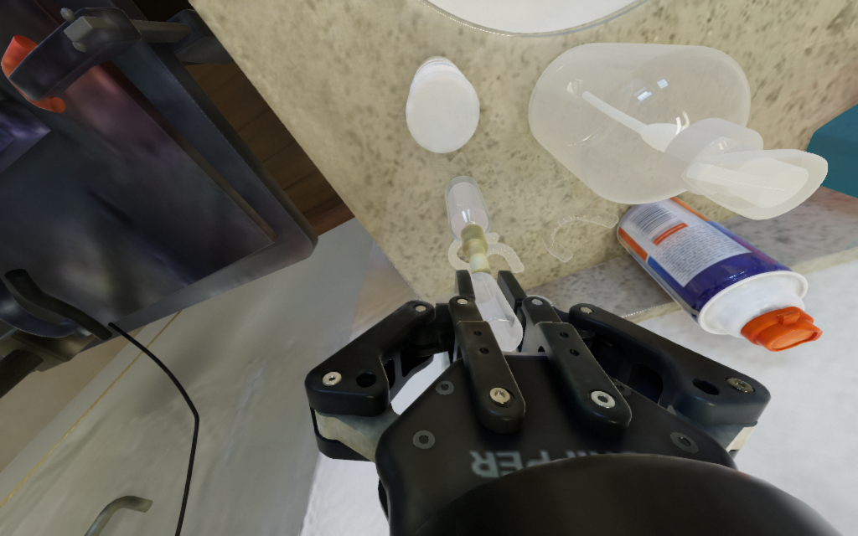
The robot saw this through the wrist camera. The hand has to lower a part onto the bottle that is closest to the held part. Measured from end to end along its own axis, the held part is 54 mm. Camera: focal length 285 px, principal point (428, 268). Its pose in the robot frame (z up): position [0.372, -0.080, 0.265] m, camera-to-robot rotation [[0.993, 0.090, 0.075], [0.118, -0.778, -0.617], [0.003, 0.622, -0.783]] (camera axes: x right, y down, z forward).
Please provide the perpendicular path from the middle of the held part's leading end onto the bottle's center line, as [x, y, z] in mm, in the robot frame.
[1.9, 3.1, 0.0]

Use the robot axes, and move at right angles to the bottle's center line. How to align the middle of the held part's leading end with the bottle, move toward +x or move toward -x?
+x

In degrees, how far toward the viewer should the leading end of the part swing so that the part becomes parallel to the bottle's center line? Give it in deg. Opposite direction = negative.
20

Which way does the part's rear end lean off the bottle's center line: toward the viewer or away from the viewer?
toward

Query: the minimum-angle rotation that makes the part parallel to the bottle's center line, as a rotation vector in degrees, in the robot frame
[20, 3, 0]

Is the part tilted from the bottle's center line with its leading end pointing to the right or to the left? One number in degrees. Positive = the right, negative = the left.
-5

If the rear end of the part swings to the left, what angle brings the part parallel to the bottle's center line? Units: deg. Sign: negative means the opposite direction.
5

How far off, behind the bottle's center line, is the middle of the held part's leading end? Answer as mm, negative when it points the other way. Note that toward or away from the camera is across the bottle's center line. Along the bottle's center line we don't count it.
2

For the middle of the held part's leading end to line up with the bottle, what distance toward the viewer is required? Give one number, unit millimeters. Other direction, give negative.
2

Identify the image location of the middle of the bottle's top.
(481, 275)

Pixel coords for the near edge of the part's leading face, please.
(475, 272)

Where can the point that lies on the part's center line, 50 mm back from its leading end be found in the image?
(498, 330)

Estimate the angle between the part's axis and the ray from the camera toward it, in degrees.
24°

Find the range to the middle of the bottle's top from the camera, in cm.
18.4 cm

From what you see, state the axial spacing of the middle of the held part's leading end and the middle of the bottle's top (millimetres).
9 mm
